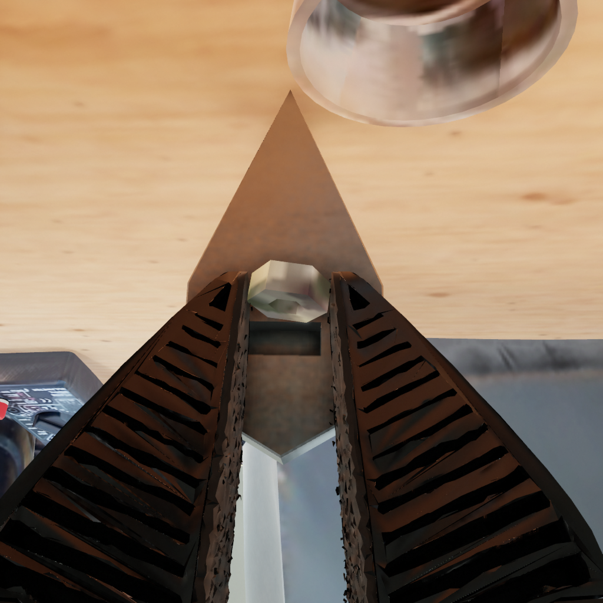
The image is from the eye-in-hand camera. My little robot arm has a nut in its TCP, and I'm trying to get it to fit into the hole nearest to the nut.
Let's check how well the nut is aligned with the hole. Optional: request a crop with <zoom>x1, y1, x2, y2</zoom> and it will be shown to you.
<zoom>230, 240, 380, 390</zoom>
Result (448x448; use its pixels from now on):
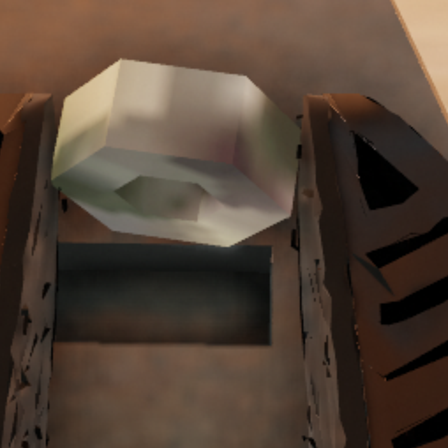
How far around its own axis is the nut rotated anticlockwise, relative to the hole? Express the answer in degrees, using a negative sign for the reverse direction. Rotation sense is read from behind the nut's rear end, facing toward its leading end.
-7
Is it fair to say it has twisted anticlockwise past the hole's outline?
No
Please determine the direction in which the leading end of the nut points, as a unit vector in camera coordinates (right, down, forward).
[-0.01, 0.40, 0.92]
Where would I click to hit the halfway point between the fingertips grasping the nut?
[178, 126]
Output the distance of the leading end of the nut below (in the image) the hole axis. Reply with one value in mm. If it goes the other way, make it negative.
0
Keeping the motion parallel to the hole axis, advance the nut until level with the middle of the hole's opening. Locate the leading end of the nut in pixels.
[183, 296]
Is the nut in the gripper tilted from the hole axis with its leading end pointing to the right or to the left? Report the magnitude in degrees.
1° left
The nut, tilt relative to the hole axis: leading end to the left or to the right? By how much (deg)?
1° left
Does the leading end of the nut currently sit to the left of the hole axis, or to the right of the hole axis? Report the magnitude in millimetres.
2 mm right
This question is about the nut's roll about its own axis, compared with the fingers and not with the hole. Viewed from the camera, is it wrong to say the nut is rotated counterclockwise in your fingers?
Yes
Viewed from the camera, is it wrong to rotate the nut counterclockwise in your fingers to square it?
No
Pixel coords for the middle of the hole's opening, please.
[160, 293]
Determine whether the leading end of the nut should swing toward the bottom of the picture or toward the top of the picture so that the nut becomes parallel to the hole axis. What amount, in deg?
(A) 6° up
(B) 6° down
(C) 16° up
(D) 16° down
A
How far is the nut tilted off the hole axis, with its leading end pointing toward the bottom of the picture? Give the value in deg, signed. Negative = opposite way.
6
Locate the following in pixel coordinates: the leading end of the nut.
[177, 198]
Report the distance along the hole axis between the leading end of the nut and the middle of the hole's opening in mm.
Unclear when looking along the axis: about 17 to 31 mm. A side view would settle it.
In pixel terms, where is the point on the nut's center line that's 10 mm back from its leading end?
[176, 121]
